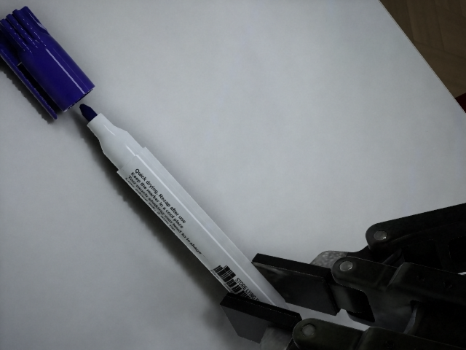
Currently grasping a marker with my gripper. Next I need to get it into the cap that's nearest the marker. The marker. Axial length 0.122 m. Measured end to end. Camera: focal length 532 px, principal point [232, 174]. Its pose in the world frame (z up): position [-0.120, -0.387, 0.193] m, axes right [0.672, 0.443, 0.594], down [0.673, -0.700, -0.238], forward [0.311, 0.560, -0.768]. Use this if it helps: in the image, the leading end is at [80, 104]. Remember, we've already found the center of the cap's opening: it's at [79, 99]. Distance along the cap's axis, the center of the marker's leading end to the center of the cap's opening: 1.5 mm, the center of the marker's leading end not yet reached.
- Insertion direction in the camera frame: [-0.61, -0.76, -0.24]
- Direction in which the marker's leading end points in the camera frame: [-0.66, -0.74, -0.17]
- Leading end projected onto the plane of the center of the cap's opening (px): [77, 101]
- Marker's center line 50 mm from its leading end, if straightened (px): [163, 200]

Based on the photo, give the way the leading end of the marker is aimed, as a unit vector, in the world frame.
[-0.99, 0.13, -0.09]

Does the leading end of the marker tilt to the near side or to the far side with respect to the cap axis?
Far side

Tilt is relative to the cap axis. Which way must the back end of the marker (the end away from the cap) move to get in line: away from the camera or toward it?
Away from the camera

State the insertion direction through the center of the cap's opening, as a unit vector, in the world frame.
[-0.99, 0.12, 0.00]

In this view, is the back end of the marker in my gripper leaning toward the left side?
No

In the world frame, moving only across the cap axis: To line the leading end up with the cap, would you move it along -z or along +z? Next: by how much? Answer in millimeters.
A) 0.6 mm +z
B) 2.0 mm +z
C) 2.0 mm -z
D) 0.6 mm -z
B

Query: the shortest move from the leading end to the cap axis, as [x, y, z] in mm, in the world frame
[0.0, 0.1, 2.0]

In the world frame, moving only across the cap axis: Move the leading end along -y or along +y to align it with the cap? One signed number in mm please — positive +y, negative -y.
0.1
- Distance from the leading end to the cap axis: 2.0 mm
